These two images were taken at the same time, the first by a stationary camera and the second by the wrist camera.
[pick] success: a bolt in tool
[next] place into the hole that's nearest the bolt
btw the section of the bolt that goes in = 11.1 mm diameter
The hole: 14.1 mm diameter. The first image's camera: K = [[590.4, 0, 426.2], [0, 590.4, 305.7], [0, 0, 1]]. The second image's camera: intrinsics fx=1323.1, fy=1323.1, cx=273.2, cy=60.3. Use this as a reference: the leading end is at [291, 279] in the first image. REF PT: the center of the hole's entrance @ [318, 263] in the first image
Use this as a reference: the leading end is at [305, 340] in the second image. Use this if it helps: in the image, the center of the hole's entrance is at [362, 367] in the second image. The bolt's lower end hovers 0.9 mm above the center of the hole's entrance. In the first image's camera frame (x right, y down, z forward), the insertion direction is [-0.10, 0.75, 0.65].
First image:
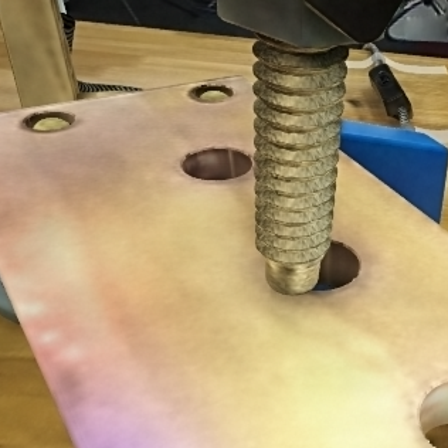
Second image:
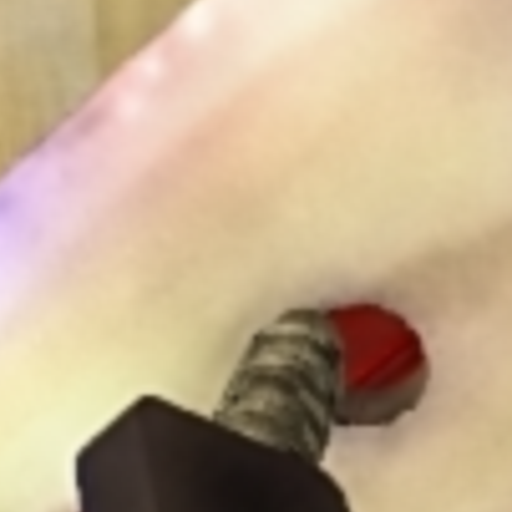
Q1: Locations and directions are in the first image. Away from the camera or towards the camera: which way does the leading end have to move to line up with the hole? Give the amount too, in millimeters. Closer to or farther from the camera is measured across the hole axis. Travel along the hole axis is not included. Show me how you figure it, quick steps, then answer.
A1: The first image: leading end at [291, 279], hole at [318, 263]
The second image: leading end at [305, 340], hole at [362, 367]
Let g be the gap along the axis, d the offset away from the first image's camera, and s the offset to the right in the first image
s ≈ -4.5 mm
In the first image it looks -2.7 mm out along the axis: 0.79 g + 0.61 d + 0.02 s = -2.7
In the second image it looks -6.8 mm across the axis (right is positive): 0.9 d + 0.43 s = -6.8
Solving: g = 0.9 mm, d = -5.4 mm
Answer: away, 5.4 mm

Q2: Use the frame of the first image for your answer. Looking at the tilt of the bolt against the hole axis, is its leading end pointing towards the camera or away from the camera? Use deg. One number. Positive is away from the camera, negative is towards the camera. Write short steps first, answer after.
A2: If it were straight, the bolt would be seen about 51° from end-on
It's seen about 48° from end-on
Its rear end leans 51 - 48 = 3° towards the camera, so its leading end points away from the camera
Answer: 3

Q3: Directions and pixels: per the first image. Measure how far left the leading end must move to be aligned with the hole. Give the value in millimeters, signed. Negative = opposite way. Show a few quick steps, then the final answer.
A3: Leading end at [291, 279], hole at [318, 263]
Gap along the axis ≈ 0.9 mm
Pushed straight in, it lands at [292, 284]
Its miss has a component of 27.3 px left
Scale that way ≈ 6.05 px/mm
Offset = 27.3 / 6.05 = 4.5 mm
Answer: -4.5

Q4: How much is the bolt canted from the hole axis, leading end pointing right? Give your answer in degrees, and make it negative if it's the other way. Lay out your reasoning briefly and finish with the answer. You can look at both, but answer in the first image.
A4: Leading end at [291, 279]
30 mm back along its center line: [298, 108]
If it were straight, that would be at [280, 100]
The difference has a component of 17.4 px right
At about 7.9 px/mm, that's 17.4 / 7.9 = 2.2 mm
Its rear end leans asin(2.2 / 30) = 4° that way, so its leading end points left
Answer: -4
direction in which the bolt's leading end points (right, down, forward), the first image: [-0.18, 0.71, 0.68]
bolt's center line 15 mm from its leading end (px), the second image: [280, 404]
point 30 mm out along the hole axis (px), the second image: [332, 492]
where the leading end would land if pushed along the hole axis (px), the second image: [306, 337]

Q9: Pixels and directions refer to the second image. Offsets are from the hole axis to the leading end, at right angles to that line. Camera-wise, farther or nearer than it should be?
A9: Nearer

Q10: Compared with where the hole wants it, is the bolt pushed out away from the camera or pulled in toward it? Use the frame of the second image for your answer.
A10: Pulled in
